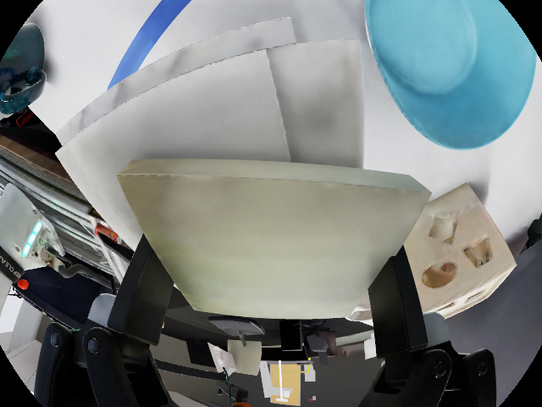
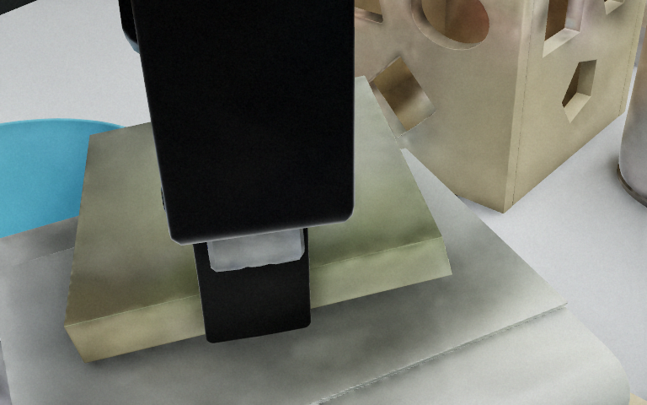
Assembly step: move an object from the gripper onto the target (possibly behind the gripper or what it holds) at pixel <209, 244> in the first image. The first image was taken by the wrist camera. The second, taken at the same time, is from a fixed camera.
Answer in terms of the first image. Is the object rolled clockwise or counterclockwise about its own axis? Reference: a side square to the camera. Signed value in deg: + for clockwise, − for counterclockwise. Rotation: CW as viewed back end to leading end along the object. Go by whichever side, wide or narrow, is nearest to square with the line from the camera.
-1.2

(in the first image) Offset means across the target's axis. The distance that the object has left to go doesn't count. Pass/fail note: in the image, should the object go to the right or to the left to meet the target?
To the left

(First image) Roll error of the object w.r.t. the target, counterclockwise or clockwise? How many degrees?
12.9° clockwise

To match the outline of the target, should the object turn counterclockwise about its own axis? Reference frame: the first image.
Yes

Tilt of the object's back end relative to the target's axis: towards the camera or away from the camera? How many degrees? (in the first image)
4.6° towards

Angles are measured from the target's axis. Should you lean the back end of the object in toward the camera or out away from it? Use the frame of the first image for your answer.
away

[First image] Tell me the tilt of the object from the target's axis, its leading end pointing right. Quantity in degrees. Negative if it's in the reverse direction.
0.5

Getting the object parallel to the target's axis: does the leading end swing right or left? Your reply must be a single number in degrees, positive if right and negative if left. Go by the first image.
-0.5

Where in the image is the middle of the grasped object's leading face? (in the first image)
(270, 258)

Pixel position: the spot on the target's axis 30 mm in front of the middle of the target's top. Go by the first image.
(191, 320)

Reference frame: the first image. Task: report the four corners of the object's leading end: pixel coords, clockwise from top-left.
(132, 159), (413, 166), (342, 301), (197, 296)

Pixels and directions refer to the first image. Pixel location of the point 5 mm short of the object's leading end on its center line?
(269, 270)

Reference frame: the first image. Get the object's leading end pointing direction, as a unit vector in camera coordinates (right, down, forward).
[0.03, -0.64, 0.77]

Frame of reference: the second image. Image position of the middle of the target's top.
(263, 285)

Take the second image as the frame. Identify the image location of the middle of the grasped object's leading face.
(253, 212)

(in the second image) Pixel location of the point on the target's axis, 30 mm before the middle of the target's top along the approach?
(249, 174)

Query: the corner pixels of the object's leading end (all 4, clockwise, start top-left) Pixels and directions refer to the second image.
(94, 167), (373, 106), (464, 272), (83, 364)

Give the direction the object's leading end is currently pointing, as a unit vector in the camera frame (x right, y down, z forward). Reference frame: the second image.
[0.13, 0.80, 0.58]

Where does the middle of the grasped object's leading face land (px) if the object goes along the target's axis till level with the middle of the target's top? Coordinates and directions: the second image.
(255, 224)

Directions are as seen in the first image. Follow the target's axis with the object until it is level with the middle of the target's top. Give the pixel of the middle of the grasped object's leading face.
(270, 250)

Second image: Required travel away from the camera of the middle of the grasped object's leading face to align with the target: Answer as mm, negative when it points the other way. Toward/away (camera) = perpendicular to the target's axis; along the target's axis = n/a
-23.5

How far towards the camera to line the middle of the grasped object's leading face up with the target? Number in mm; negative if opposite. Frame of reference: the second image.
23.5
